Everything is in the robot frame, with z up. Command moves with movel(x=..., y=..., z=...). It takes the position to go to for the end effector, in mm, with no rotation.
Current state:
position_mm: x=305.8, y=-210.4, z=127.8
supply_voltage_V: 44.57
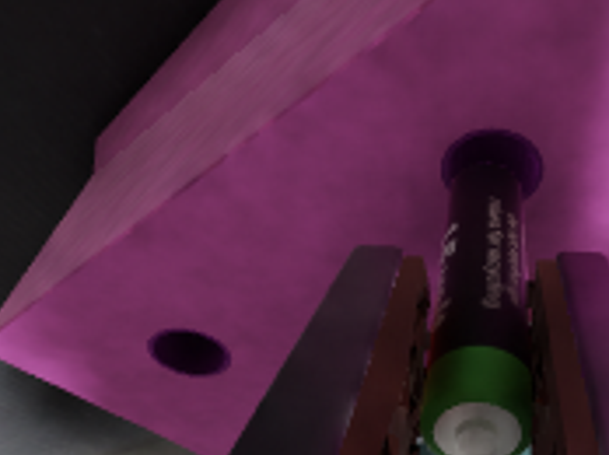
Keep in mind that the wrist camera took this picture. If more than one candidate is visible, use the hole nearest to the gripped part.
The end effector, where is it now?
x=305.8, y=-210.4, z=127.8
